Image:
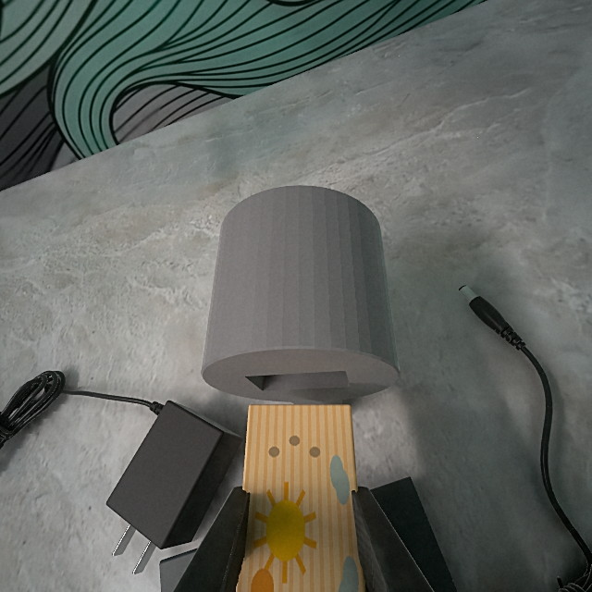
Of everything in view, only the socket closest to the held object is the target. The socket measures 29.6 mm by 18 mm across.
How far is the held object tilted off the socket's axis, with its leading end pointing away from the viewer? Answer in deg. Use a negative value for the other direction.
+4

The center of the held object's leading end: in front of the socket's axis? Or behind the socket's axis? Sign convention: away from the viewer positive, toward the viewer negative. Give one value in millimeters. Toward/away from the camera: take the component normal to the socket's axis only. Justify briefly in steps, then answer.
Leading end at (299, 411), socket at (300, 381)
Gap along the axis ≈ 9.0 mm
Pushed straight in, it lands at (299, 381)
Its miss has a component of 0.0 px toward the viewer
Scale that way ≈ 0.86 px/mm
Offset = 0.0 / 0.86 = 0.0 mm
Answer: 0.0

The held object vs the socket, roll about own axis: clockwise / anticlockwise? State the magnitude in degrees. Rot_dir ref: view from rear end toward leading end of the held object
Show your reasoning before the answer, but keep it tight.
Across its leading end, its midline runs from (251, 411) to (348, 412)
Matched to the socket, that would run from (254, 414) to (348, 409)
So it's rolled about 12° clockwise
Answer: Clockwise, 12°
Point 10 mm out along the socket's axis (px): (299, 415)
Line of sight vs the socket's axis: 75°
